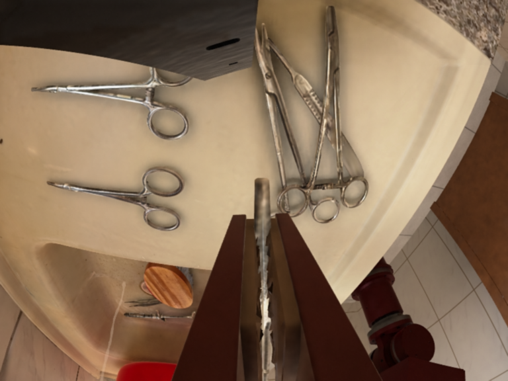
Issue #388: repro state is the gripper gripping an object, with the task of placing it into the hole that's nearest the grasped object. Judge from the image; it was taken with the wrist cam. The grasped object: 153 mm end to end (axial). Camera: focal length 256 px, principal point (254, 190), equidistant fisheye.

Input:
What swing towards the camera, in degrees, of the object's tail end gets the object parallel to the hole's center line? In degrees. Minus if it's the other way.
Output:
7
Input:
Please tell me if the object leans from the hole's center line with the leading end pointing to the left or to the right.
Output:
Right
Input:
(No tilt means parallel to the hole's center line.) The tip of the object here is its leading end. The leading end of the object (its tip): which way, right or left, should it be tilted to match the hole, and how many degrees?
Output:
Left, 13°
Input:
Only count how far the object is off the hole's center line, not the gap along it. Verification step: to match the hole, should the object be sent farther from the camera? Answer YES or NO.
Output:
YES
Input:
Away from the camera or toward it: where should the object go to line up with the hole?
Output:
Away from it
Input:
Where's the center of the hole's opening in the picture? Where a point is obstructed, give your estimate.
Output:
(222, 44)
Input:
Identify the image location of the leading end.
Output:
(261, 178)
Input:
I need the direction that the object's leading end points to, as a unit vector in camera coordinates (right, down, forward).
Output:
[-0.03, -0.89, -0.46]
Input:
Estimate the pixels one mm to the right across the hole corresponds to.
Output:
5.0
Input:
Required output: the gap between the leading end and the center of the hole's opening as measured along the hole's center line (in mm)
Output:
28.8 mm
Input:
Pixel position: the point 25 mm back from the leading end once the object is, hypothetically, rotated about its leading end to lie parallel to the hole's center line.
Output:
(286, 269)
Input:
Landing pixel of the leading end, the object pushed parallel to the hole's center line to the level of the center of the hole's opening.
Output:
(222, 41)
